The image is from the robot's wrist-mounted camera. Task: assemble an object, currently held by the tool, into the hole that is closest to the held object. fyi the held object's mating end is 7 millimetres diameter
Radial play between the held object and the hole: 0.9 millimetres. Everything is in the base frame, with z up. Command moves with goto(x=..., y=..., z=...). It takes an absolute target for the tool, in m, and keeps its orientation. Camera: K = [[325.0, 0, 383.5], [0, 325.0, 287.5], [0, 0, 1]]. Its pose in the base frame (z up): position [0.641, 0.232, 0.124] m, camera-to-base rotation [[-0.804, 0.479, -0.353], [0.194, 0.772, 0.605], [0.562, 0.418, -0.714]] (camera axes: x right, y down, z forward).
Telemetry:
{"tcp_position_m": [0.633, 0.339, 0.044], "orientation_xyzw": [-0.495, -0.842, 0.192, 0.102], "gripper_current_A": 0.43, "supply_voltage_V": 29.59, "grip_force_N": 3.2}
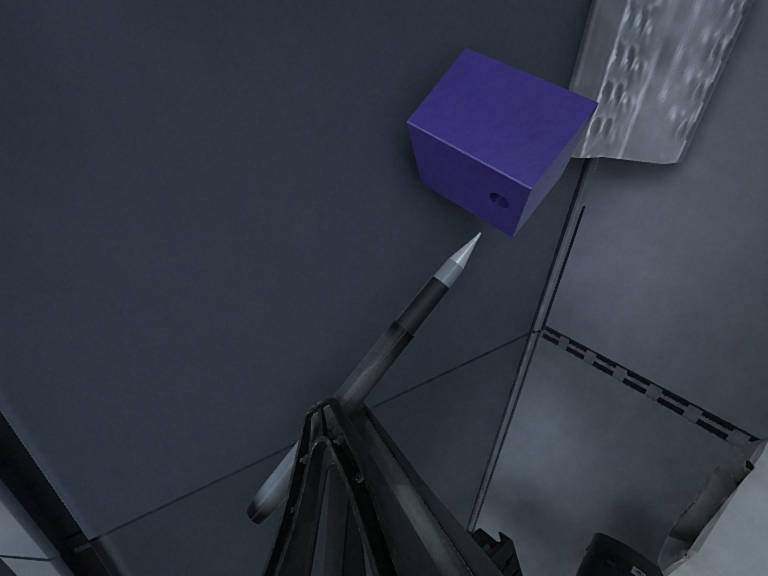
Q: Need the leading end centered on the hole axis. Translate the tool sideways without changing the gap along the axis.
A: goto(x=0.631, y=0.342, z=0.038)
